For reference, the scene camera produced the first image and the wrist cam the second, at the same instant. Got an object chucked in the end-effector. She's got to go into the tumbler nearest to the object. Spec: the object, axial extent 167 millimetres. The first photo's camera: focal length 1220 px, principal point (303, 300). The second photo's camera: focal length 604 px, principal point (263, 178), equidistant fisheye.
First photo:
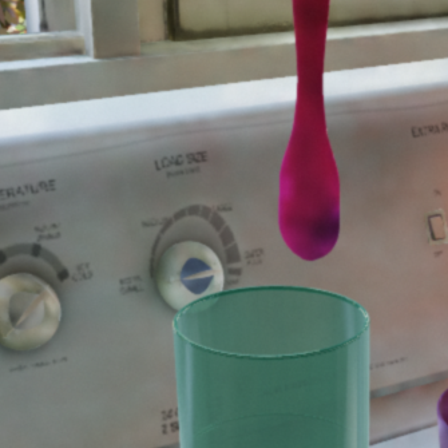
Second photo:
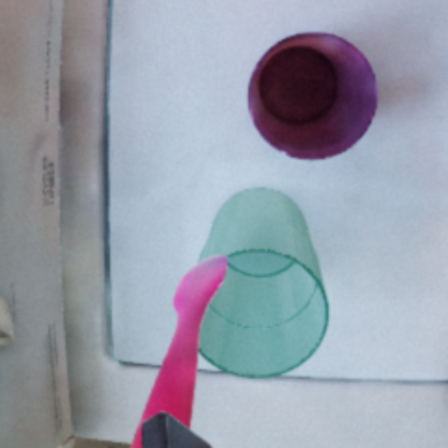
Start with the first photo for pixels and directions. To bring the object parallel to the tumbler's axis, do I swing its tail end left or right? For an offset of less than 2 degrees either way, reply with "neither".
neither
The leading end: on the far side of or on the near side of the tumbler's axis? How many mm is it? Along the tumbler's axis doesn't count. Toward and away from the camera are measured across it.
far side, 40.2 mm
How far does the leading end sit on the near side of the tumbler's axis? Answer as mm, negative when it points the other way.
-40.2
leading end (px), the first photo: (308, 259)
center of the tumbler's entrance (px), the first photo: (271, 319)
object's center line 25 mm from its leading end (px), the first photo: (308, 202)
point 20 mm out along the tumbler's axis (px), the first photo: (270, 271)
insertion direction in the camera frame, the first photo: [0.01, 0.94, 0.34]
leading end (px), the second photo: (205, 261)
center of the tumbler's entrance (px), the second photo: (256, 316)
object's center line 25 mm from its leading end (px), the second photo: (200, 280)
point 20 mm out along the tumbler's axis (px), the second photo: (255, 334)
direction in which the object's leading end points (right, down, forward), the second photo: [0.00, -0.21, 0.98]
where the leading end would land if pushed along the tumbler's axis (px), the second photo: (208, 254)
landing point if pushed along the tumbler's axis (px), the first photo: (308, 285)
